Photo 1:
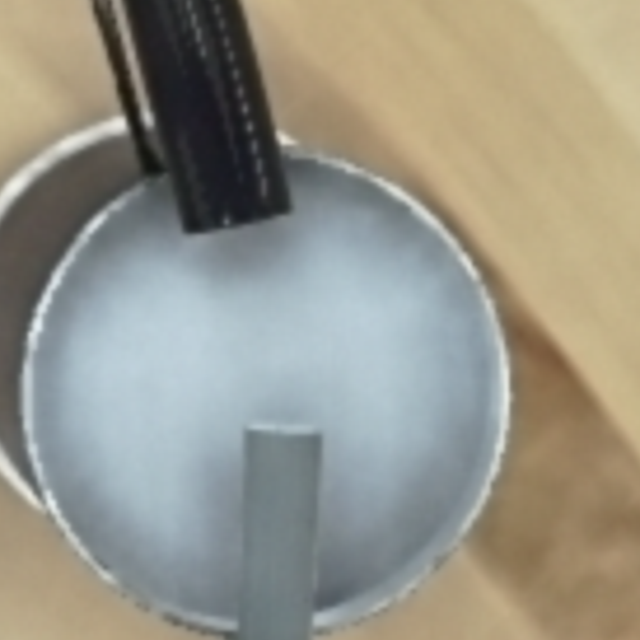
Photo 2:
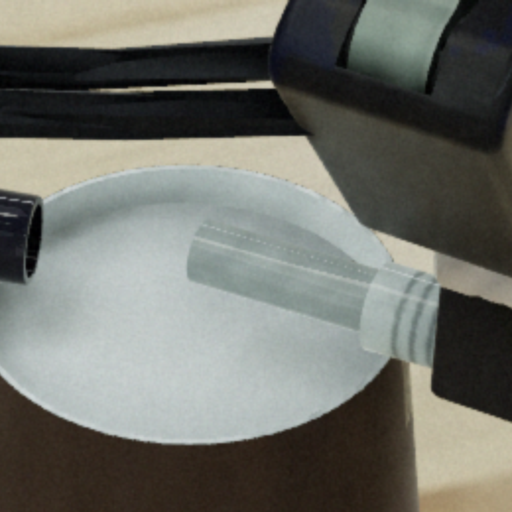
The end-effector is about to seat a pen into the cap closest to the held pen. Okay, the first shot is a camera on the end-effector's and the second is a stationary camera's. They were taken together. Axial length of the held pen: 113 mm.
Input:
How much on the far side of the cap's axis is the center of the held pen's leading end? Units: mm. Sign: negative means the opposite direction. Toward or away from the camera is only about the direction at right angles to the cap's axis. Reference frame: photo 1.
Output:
-3.3
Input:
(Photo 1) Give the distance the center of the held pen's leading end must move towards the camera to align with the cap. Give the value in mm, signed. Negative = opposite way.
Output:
-3.3
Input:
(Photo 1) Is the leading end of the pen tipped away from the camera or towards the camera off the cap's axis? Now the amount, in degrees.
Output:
Away, 5°
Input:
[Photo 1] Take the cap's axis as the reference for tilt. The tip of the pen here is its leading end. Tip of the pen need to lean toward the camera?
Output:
Yes
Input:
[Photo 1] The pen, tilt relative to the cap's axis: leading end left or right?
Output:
Right
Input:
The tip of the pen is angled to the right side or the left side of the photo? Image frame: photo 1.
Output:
It is angled to the right side.
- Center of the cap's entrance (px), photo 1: [239, 223]
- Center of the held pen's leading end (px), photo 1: [284, 428]
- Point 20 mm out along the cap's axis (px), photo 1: [279, 392]
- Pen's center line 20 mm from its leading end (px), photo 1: [276, 598]
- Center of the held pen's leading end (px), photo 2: [201, 250]
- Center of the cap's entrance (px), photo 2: [34, 240]
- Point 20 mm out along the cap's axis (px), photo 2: [175, 261]
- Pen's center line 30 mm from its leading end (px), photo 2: [402, 310]
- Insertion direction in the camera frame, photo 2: [-0.98, -0.15, 0.14]
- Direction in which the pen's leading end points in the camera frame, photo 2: [-0.89, -0.29, 0.35]
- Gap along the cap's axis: 23.6 mm
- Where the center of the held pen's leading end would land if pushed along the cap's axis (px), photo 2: [32, 226]
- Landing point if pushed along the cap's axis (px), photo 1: [237, 225]
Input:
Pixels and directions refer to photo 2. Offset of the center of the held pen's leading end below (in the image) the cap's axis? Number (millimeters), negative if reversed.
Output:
-1.9
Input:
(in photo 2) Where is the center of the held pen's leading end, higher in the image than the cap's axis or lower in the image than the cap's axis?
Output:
Higher
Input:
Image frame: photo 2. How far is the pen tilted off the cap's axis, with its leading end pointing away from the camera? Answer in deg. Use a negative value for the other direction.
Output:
+13
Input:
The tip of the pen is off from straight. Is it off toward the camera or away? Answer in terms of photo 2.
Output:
away
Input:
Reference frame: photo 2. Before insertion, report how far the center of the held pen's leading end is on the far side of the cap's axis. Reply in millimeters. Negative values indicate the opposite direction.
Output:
-2.7
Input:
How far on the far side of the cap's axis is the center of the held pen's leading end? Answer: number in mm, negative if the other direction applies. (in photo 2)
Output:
-2.7
